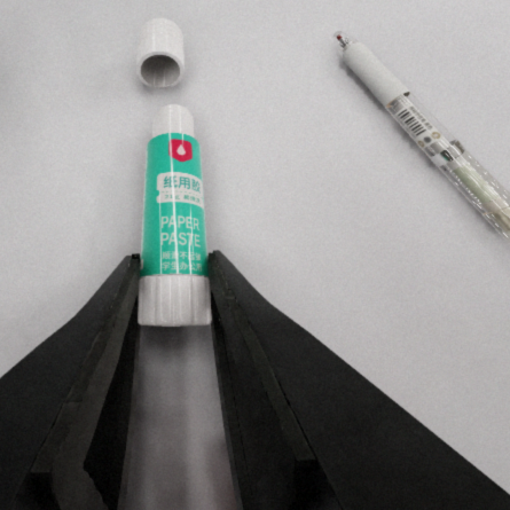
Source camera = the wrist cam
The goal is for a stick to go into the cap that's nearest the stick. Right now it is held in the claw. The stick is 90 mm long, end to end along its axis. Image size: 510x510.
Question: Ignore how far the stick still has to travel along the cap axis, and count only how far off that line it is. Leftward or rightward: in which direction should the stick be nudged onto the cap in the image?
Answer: Leftward
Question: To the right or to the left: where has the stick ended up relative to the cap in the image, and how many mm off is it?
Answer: To the right, 7 mm
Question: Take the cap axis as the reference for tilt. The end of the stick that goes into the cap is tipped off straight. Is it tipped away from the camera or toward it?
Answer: away
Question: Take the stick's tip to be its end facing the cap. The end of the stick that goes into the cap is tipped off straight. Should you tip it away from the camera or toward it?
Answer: toward
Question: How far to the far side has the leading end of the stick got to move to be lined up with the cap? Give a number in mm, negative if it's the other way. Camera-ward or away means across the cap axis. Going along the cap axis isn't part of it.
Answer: -2
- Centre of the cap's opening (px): [160, 71]
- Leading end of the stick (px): [173, 117]
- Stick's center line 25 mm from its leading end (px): [173, 160]
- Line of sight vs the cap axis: 42.4 degrees
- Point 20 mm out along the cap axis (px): [159, 101]
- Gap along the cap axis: 28 mm
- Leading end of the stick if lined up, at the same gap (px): [159, 114]
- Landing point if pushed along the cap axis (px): [172, 75]
